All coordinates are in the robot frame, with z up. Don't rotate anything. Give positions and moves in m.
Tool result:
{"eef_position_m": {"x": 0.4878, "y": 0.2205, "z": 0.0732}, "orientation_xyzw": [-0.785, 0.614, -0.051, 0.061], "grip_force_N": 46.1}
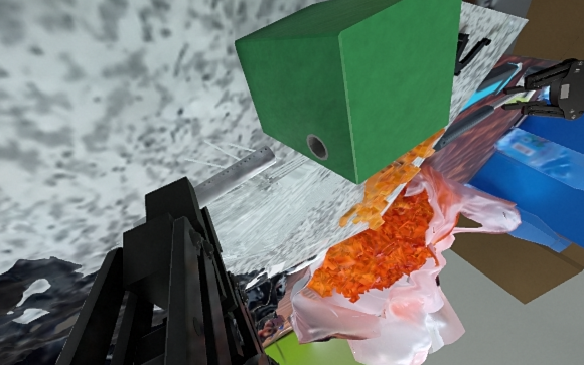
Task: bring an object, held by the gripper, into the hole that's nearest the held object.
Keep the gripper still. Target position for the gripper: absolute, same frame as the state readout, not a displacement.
{"x": 0.4878, "y": 0.2205, "z": 0.0732}
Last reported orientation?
[-0.785, 0.614, -0.051, 0.061]
